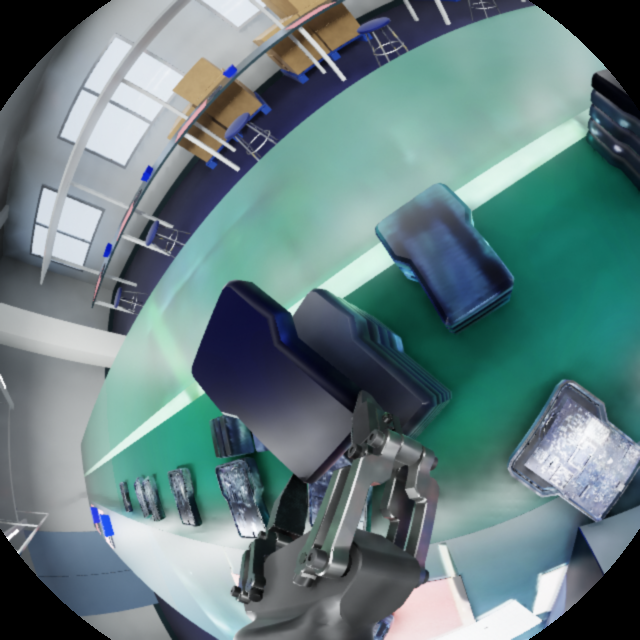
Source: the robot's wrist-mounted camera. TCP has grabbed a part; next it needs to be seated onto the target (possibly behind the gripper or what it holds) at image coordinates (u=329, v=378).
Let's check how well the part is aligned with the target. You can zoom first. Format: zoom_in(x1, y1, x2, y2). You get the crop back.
zoom_in(170, 250, 490, 570)
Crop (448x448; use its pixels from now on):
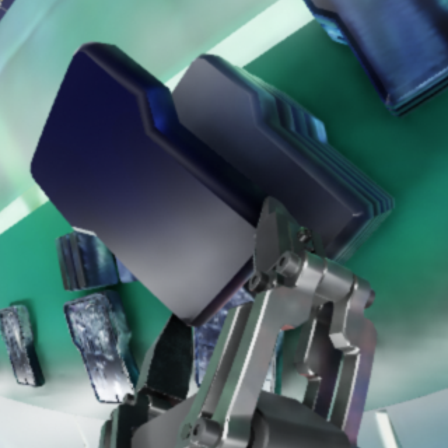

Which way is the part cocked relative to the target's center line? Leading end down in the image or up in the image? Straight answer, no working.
up

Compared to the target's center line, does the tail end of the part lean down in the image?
yes

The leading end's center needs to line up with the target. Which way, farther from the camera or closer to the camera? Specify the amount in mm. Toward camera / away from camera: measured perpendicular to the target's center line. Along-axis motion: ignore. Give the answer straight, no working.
closer, 30.1 mm

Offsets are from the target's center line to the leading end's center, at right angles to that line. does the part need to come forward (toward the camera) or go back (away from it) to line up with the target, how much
forward, 30.1 mm

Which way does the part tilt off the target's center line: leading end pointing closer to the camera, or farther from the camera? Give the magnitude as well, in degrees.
farther, 8 degrees

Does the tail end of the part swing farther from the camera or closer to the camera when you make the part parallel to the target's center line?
farther
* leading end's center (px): [150, 183]
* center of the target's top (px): [223, 179]
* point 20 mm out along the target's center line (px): [201, 178]
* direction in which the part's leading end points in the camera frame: [0.45, -0.02, 0.89]
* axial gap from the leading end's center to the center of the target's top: 26.1 mm
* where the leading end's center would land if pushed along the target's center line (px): [180, 185]
